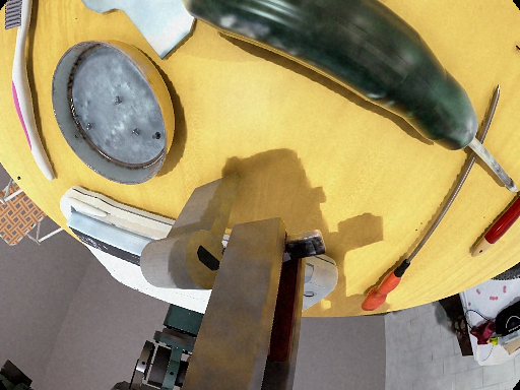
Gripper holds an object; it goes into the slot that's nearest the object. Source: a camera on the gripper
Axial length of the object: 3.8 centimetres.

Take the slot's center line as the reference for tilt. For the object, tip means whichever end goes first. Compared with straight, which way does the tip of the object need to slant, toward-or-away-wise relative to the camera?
Away from the camera
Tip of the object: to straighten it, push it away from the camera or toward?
Away
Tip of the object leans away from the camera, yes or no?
No
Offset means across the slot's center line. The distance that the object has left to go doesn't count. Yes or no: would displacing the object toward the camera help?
Yes
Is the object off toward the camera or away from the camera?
away from the camera
